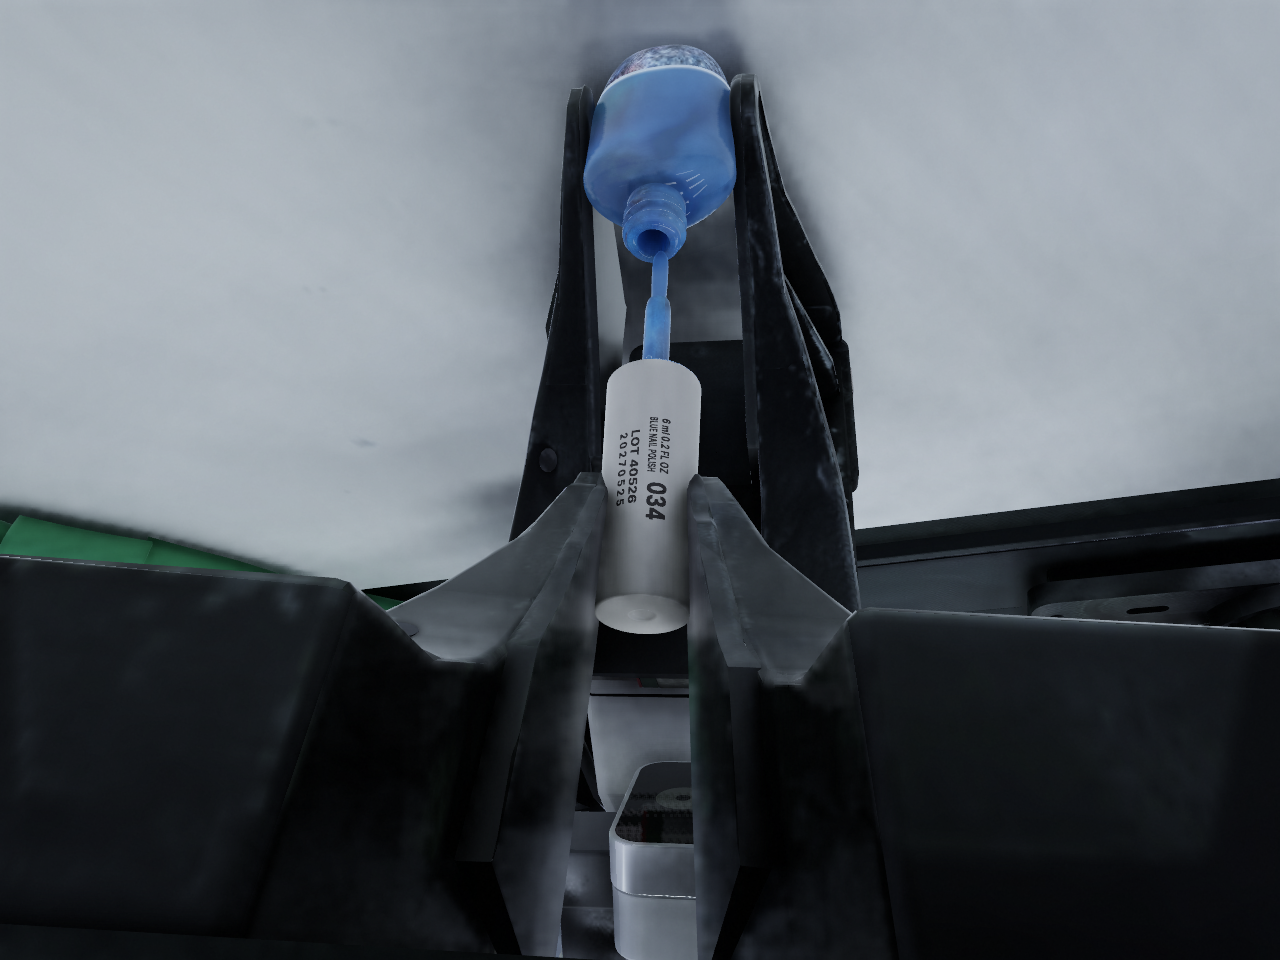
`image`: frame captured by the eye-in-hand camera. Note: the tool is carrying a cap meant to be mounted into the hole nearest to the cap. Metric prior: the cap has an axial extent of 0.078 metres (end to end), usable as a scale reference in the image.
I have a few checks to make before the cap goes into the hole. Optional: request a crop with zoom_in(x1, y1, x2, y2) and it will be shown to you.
zoom_in(550, 170, 740, 360)
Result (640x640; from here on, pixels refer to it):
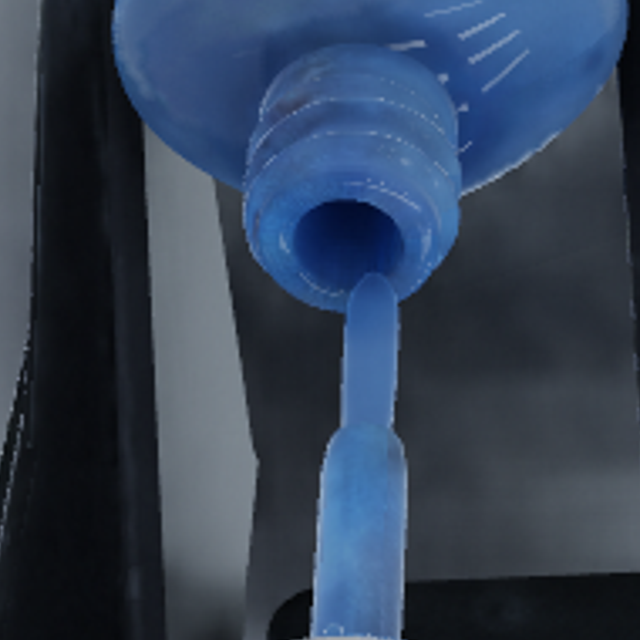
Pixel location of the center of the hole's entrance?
(347, 245)
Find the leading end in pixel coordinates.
(374, 280)
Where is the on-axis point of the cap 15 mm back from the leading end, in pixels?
(364, 468)
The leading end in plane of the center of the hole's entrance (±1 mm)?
Yes
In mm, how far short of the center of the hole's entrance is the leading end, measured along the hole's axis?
0.2 mm
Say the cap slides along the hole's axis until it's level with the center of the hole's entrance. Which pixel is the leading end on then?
(374, 278)
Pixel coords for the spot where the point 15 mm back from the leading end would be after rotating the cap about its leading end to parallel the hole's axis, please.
(362, 465)
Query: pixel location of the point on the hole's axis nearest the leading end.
(347, 247)
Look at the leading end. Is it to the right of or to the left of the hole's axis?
Right
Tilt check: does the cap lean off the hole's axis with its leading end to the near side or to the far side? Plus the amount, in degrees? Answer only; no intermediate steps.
1.0 deg to the near side
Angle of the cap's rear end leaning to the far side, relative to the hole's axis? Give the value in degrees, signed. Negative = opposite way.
+1.0
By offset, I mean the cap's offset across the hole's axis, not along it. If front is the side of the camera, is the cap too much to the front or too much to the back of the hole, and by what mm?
Too much to the back, 2.4 mm.
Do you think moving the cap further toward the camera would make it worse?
No
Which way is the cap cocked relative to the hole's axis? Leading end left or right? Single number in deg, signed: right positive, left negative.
-0.6
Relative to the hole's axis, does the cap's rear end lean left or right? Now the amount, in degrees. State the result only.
0.6 deg right
